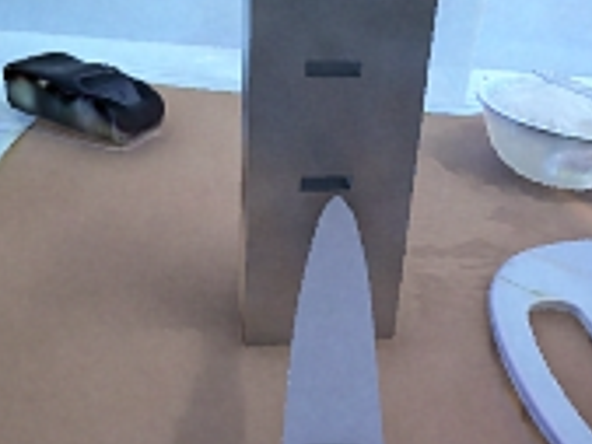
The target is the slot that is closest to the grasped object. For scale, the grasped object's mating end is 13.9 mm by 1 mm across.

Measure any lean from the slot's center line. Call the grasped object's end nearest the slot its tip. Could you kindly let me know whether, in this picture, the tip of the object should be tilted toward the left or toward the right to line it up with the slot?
The tip should be tilted toward the left.

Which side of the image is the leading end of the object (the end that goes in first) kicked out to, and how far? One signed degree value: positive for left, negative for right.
-12°

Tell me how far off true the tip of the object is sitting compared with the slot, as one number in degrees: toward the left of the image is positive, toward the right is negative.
-12°

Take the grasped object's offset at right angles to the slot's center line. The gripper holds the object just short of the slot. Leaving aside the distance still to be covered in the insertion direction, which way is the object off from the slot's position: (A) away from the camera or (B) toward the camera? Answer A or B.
A

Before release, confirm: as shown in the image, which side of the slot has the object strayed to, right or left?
Right

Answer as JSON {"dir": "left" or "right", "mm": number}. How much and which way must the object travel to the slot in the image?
{"dir": "left", "mm": 2.1}

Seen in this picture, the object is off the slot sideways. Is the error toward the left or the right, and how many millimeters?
Toward the right, 2.1 mm

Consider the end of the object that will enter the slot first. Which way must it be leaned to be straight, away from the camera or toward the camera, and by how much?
Away from the camera, 2°
